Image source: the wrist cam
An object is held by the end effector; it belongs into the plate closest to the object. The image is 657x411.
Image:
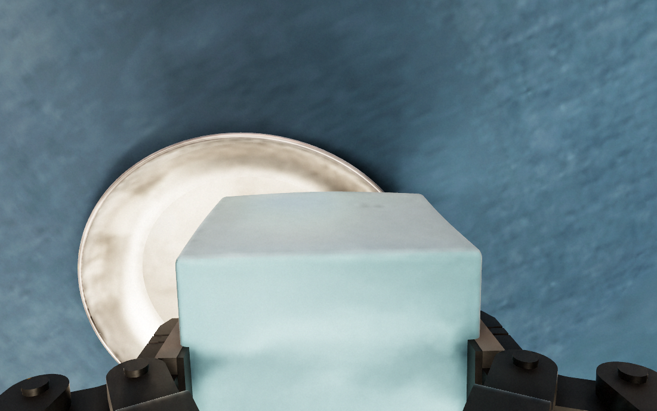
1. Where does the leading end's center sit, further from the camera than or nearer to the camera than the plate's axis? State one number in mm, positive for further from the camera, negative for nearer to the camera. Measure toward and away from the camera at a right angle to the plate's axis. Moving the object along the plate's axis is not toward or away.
-17.9
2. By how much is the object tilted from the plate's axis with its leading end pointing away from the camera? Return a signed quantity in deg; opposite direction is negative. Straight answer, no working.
15
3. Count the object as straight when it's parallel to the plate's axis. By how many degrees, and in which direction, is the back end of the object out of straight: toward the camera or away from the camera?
15°, toward the camera
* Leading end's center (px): (326, 284)
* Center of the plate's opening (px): (250, 297)
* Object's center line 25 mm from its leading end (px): (328, 313)
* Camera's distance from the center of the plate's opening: 21.0 cm
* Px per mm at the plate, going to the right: 2.5
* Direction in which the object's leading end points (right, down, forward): [0.00, -0.15, 0.99]
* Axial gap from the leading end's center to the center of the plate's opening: 11.7 mm
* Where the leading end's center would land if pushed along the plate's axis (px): (325, 266)
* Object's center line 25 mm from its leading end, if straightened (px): (326, 331)
